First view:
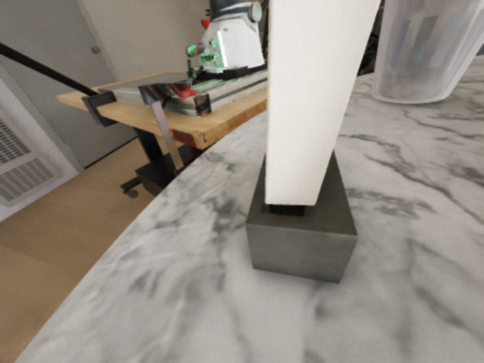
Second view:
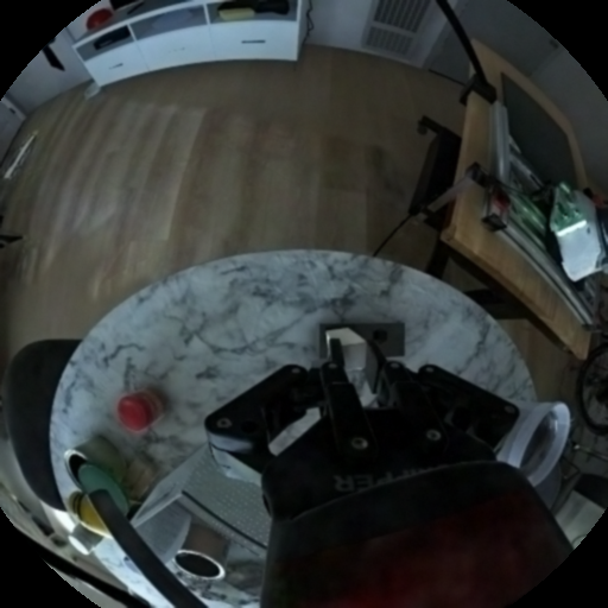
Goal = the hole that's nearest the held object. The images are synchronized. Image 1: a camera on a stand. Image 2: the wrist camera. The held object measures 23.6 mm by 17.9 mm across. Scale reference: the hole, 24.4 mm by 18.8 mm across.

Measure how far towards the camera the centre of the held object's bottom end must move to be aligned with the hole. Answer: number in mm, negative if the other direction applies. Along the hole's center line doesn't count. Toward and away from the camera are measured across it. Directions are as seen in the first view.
0
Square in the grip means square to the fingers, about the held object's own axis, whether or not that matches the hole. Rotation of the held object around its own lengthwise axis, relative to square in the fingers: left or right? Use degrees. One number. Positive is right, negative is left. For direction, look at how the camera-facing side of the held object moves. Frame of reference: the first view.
+9
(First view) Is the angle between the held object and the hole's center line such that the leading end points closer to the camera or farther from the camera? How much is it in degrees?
Farther, 6 deg
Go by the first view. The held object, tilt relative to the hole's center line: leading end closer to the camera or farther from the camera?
Farther
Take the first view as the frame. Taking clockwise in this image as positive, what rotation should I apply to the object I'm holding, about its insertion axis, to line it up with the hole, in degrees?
+7°
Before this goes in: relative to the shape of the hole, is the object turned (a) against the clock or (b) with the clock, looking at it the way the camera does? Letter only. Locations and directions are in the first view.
a
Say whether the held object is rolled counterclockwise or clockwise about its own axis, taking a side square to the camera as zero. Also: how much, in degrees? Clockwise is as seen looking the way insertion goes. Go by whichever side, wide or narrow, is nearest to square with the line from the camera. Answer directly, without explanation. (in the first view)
Counterclockwise, 10 deg
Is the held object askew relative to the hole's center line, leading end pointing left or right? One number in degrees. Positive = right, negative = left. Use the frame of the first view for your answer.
-4
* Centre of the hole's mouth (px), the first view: [286, 193]
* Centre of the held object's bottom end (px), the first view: [287, 183]
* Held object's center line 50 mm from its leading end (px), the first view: [309, 24]
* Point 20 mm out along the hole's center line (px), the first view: [287, 153]
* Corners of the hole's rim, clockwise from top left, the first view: [268, 175], [308, 177], [310, 217], [260, 212]
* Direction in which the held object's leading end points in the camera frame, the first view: [0.08, 0.71, 0.70]
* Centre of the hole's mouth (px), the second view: [337, 337]
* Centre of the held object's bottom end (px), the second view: [338, 337]
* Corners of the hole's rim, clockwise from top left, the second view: [325, 328], [348, 327], [348, 345], [325, 346]
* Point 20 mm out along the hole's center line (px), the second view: [341, 338]
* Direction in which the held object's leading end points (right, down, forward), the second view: [0.04, -0.01, 1.00]
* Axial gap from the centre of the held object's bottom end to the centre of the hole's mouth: 6 mm
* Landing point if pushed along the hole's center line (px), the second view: [337, 337]
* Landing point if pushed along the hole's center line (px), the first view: [287, 193]
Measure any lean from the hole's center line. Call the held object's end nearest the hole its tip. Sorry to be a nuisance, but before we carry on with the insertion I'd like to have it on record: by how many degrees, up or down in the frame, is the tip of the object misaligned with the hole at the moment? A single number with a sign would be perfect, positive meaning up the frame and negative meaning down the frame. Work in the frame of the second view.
+5°
